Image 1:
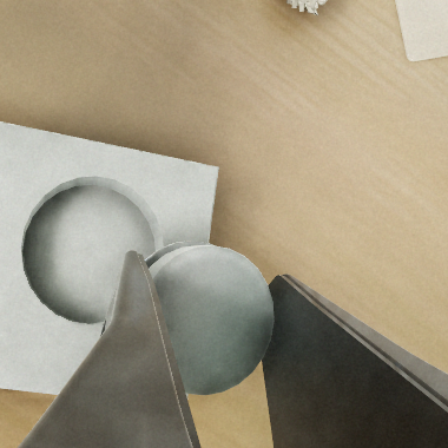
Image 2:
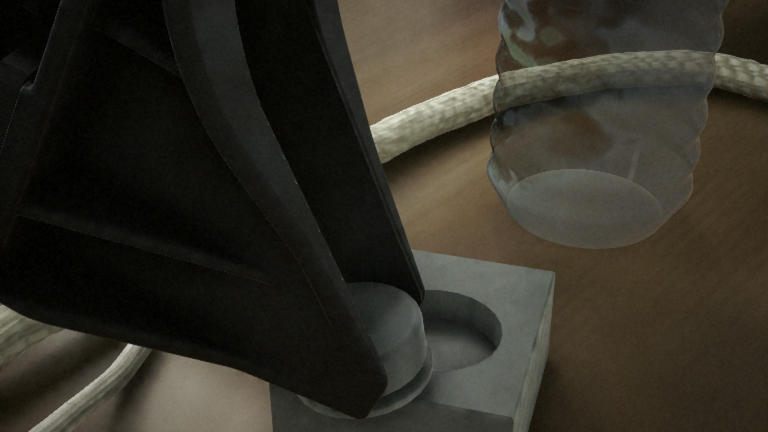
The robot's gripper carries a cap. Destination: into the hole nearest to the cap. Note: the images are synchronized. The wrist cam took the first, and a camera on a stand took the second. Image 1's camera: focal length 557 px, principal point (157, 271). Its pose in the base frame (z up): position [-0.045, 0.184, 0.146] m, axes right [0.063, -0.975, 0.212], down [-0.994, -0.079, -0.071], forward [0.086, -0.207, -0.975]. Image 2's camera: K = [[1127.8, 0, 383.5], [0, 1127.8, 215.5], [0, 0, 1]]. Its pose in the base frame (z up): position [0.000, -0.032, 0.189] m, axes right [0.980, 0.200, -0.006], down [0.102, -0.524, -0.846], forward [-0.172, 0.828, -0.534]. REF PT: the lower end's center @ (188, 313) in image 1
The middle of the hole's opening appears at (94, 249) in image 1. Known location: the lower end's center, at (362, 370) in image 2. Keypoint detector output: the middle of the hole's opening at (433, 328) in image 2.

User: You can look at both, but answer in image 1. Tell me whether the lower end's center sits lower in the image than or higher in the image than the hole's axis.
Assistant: Lower
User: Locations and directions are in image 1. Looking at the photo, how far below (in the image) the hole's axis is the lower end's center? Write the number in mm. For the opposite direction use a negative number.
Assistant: 14
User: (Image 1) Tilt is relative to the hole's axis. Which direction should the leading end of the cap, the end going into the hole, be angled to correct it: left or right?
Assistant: right
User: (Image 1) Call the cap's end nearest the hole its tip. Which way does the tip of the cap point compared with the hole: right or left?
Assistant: Left
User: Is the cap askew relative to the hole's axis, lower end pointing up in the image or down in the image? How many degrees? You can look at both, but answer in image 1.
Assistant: Up, 8°
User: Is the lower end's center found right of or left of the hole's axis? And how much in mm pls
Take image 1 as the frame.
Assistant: Right, 20 mm
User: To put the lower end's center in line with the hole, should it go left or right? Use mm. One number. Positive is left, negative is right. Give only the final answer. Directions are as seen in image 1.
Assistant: 20
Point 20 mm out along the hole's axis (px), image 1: (105, 237)
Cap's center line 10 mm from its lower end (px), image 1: (204, 319)
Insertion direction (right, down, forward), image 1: [-0.21, 0.07, 0.97]
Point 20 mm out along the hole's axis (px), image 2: (435, 257)
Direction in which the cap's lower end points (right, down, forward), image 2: [0.14, 0.81, 0.56]
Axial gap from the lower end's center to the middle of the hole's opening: 3 mm
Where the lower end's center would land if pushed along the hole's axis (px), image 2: (362, 379)
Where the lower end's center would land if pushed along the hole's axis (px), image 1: (184, 312)
